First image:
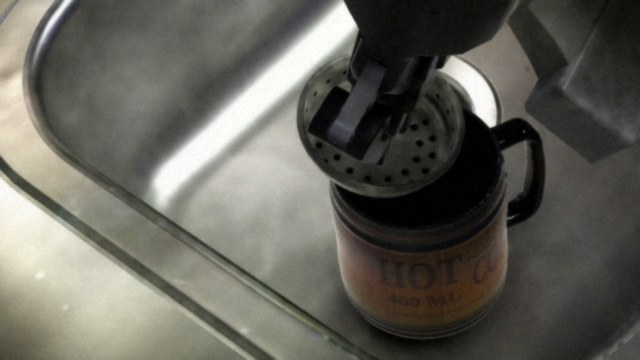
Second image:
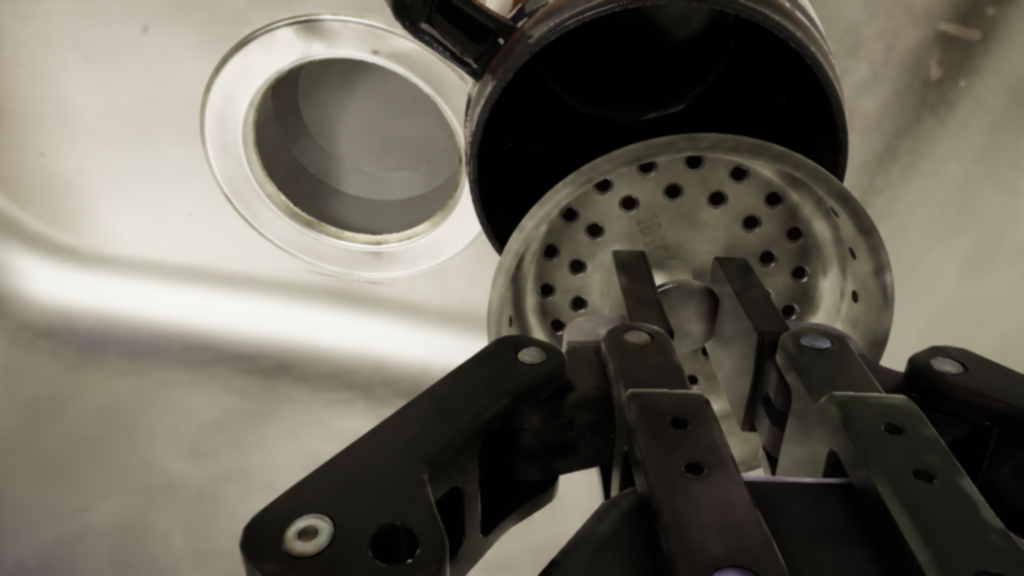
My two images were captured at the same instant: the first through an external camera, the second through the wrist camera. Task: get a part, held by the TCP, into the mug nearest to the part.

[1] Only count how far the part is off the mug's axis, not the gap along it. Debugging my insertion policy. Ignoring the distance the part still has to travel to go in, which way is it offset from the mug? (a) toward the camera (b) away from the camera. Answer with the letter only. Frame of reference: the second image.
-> b
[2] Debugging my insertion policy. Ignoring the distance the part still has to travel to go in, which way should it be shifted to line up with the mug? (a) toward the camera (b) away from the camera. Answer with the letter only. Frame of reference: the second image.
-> a
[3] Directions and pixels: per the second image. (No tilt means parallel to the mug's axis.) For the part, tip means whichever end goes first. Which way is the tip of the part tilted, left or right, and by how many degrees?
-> Left, 3 degrees
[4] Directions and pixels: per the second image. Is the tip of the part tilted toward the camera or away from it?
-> away
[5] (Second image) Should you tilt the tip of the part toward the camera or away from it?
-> toward
